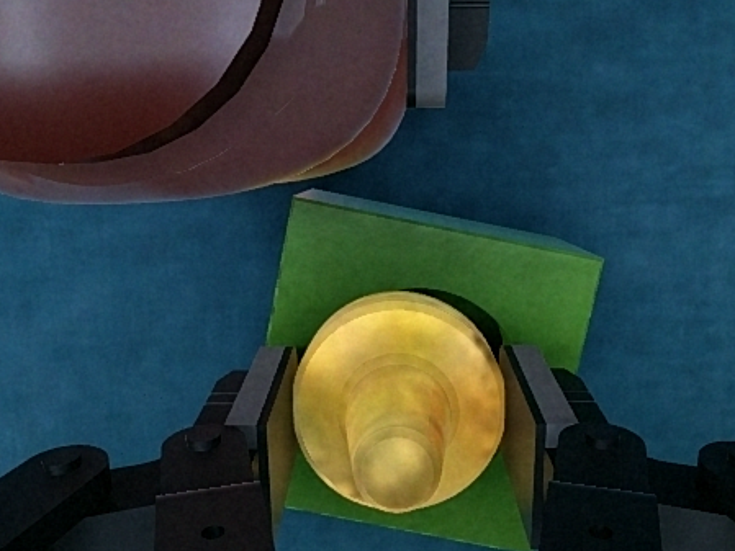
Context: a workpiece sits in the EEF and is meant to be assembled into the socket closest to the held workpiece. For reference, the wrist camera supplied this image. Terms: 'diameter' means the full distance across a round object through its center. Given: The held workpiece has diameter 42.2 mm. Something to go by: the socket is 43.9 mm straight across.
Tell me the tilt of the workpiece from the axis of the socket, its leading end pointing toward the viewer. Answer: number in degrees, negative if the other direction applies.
-3
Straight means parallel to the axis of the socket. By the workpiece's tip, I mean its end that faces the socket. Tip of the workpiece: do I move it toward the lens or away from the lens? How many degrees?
Toward the lens, 3°
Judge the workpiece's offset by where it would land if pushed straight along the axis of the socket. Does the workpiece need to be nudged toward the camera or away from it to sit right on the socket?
Away from it
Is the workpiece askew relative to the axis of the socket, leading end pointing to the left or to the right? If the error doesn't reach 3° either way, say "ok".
ok
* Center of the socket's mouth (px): (419,390)
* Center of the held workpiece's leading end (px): (398,389)
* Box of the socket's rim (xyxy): [317, 288, 523, 489]
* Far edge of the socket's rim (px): (430,489)
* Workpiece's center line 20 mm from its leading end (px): (398,415)
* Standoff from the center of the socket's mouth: 1 mm
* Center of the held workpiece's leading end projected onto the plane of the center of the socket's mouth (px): (398,387)
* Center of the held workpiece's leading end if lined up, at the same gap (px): (419,392)
